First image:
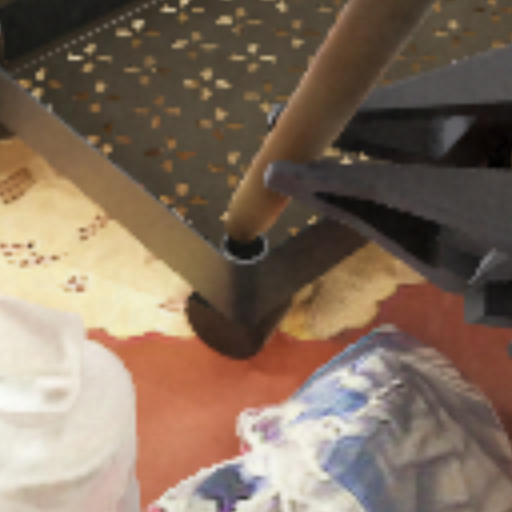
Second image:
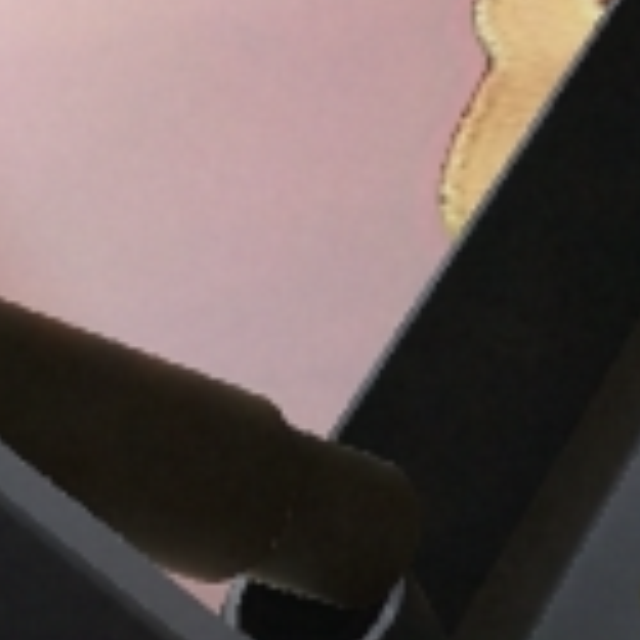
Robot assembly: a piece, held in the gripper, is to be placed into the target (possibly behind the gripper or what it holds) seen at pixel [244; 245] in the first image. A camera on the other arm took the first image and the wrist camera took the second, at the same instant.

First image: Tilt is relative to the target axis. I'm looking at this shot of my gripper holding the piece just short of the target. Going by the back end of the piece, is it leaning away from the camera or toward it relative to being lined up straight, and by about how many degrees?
Toward the camera, 27°

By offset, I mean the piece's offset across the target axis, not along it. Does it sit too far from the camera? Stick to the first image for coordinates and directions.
Yes.

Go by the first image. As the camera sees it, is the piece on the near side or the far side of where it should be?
the far side

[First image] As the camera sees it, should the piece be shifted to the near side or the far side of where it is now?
the near side

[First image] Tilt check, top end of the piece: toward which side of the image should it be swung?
Left

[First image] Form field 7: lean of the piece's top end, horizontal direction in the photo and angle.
Right, 11°
